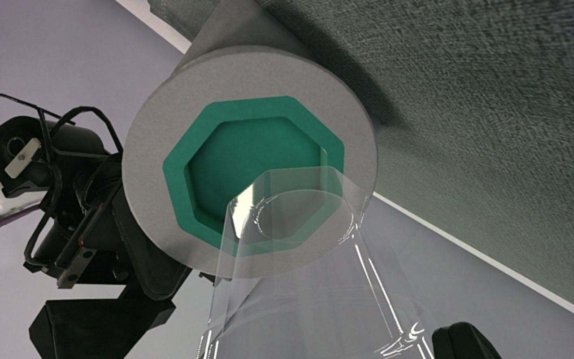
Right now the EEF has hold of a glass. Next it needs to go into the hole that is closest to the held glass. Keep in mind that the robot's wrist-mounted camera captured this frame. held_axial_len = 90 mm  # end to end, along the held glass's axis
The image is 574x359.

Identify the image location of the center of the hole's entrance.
(260, 186)

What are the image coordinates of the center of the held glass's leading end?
(298, 216)

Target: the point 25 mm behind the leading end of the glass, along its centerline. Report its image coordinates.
(305, 264)

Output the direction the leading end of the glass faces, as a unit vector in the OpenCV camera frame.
[-0.09, -0.69, 0.72]

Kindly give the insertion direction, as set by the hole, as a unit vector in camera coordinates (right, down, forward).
[-0.17, -0.45, 0.88]

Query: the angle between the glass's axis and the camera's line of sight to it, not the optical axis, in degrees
52

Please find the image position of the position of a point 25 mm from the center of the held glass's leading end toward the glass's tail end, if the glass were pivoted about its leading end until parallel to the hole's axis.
(311, 252)

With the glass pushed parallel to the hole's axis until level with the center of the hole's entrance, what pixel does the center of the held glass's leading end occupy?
(291, 199)

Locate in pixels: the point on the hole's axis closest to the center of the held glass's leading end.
(263, 203)

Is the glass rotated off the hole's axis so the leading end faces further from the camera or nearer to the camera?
nearer

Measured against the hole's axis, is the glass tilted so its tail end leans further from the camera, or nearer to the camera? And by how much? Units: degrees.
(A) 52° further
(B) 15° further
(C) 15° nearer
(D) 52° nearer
B

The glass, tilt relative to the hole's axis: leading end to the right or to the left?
right

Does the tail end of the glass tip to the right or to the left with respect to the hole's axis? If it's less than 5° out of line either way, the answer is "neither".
left

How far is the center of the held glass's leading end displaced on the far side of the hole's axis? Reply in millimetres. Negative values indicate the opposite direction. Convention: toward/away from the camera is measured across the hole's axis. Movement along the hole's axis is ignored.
+12.4

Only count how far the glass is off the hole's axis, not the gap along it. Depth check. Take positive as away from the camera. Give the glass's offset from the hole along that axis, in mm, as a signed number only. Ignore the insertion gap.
+12.4

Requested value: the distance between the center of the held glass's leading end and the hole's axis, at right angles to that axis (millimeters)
18.3
